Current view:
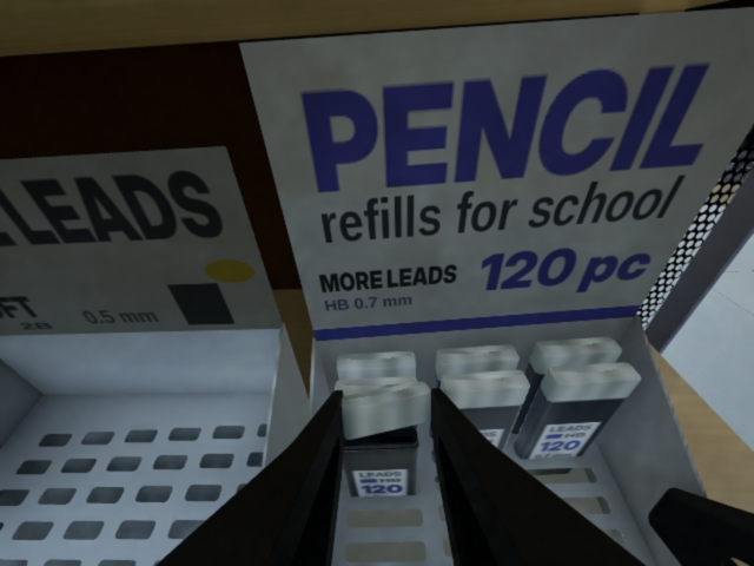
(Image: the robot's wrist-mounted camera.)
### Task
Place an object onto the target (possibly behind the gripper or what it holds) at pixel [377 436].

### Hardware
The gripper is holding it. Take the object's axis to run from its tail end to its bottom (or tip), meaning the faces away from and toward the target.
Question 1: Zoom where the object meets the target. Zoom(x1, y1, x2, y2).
zoom(320, 310, 500, 490)
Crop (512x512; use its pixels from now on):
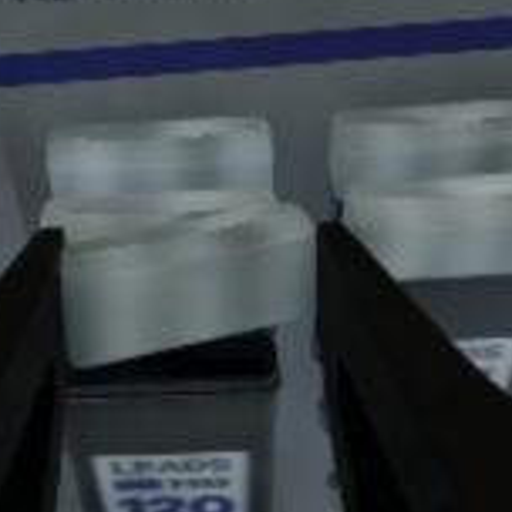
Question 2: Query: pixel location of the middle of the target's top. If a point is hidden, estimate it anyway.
(162, 358)
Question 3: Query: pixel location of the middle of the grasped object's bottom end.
(192, 321)
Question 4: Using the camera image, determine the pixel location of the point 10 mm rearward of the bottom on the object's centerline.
(189, 251)
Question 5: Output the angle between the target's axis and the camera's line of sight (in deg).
27
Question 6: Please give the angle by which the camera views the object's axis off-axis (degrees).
52
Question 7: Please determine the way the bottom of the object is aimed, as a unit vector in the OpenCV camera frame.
[0.04, 0.97, 0.22]
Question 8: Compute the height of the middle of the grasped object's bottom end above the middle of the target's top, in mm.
12.2
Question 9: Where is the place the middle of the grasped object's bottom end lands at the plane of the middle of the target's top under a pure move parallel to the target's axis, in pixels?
(194, 369)
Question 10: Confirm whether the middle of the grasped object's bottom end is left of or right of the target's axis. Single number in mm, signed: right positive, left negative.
4.3
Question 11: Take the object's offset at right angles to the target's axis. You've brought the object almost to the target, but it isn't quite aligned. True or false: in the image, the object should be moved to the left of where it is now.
True
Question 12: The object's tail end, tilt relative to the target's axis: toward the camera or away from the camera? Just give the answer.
away
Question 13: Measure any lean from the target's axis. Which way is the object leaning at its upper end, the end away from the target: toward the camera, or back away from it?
Back away from it
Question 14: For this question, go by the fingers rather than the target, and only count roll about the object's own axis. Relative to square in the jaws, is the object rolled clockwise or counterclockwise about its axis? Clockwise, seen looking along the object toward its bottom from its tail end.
counterclockwise
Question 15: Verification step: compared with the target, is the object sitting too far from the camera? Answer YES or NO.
NO
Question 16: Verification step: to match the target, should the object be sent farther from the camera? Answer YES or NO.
YES
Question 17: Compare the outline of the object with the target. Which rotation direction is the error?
Counterclockwise
